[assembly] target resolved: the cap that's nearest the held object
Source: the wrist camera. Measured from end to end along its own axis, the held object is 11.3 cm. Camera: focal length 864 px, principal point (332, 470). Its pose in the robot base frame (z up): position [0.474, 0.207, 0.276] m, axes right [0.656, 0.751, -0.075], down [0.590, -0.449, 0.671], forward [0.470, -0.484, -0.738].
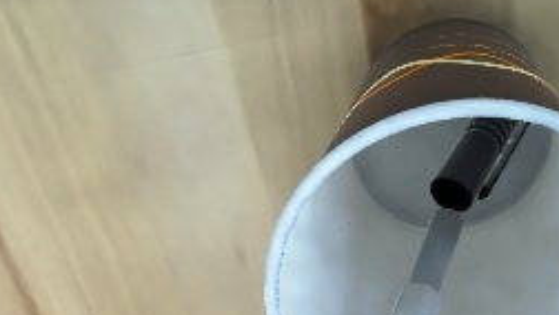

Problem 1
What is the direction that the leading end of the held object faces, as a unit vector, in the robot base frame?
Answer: [-0.09, 0.42, -0.90]

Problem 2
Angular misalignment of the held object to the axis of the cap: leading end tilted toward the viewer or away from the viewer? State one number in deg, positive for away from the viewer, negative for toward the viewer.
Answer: 4

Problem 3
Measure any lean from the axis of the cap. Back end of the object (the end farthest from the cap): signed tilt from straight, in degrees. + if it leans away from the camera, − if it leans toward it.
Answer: -4°

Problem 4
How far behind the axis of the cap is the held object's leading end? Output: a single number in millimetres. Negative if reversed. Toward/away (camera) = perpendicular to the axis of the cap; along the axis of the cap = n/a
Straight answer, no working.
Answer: 3.9

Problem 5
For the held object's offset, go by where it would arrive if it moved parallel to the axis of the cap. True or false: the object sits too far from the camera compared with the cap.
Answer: True

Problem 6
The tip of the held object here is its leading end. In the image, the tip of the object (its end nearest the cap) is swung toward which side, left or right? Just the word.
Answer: left

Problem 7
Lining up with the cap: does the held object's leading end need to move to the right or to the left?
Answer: Left

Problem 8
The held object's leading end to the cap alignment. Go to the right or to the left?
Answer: Left
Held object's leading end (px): (447, 220)
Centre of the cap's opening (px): (450, 195)
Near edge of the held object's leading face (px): (453, 210)
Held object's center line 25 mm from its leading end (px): (422, 291)
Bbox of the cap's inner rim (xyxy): [432, 179, 468, 210]
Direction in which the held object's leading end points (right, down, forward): [0.32, -0.85, 0.42]
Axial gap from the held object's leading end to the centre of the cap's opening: 4.5 mm
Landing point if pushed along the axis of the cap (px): (454, 209)
